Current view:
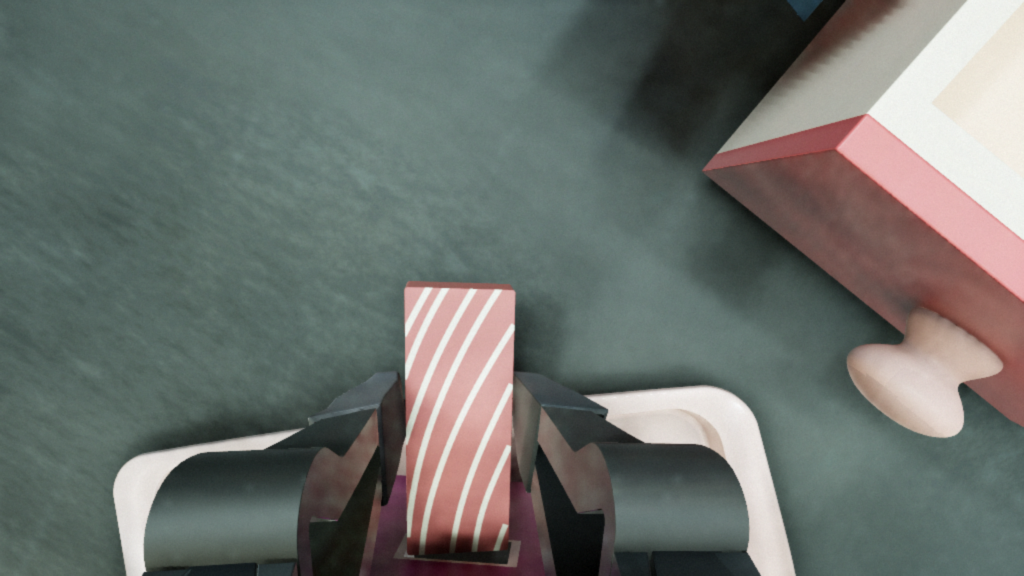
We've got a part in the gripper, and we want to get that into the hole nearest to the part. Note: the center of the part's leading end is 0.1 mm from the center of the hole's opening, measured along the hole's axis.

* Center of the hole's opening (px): [458, 549]
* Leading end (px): [457, 543]
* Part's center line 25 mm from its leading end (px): [458, 459]
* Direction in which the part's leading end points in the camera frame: [-0.03, 0.98, 0.18]
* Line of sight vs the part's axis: 57°
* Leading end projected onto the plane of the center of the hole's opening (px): [457, 543]
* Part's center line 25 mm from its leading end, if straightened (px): [456, 458]

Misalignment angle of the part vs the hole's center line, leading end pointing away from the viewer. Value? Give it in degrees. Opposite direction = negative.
1

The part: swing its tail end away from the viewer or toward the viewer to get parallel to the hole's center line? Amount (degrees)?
1° away

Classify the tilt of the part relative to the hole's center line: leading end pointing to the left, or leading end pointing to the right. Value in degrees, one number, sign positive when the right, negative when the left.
-1

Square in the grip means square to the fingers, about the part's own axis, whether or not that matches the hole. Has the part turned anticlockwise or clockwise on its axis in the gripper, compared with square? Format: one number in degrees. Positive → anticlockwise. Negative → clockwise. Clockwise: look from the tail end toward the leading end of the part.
1

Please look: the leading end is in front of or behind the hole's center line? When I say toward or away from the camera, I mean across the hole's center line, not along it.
Behind

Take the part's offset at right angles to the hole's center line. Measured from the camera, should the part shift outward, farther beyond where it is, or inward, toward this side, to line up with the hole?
Inward

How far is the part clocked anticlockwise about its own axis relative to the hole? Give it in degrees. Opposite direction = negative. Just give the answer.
13
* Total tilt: 1°
